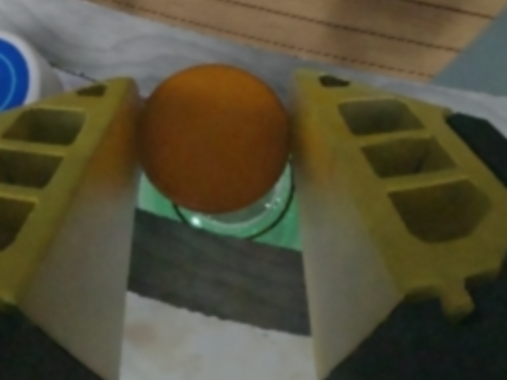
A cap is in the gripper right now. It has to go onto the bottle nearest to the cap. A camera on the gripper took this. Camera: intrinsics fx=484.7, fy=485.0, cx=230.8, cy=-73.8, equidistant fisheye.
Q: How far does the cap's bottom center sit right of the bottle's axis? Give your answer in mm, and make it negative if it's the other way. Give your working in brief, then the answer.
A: Bottom at [214, 144], bottle at [231, 174]
Gap along the axis ≈ 2.9 mm
Pushed straight on, it lands at [214, 147]
Its miss has a component of 17.1 px left
Scale that way ≈ 4.73 px/mm
Offset = 17.1 / 4.73 = 3.6 mm
So: -3.6
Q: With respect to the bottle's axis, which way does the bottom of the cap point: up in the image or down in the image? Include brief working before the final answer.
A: Bottom at [214, 144]
10 mm back along its center line: [213, 138]
If it were straight, that would be at [212, 135]
The difference has a component of 3.1 px down in the image
At about 5.02 px/mm, that's 3.1 / 5.02 = 0.6 mm
Its tail end leans asin(0.6 / 10) = 3° that way, so its bottom points up in the image
So: Up
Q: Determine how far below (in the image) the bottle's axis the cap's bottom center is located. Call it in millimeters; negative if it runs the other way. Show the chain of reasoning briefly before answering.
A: Bottom at [214, 144], bottle at [231, 174]
Gap along the axis ≈ 2.9 mm
Pushed straight on, it lands at [214, 147]
Its miss has a component of 27.1 px up in the image
Scale that way ≈ 4.49 px/mm
Offset = 27.1 / 4.49 = 6.0 mm
So: -6.0
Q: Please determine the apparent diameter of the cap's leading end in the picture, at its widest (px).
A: 144 px
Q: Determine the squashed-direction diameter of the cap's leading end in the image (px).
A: 137 px
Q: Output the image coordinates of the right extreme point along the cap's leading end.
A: [286, 144]
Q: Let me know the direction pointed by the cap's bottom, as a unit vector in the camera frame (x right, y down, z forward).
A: [-0.02, 0.55, 0.84]
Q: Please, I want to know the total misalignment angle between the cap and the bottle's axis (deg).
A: 4°
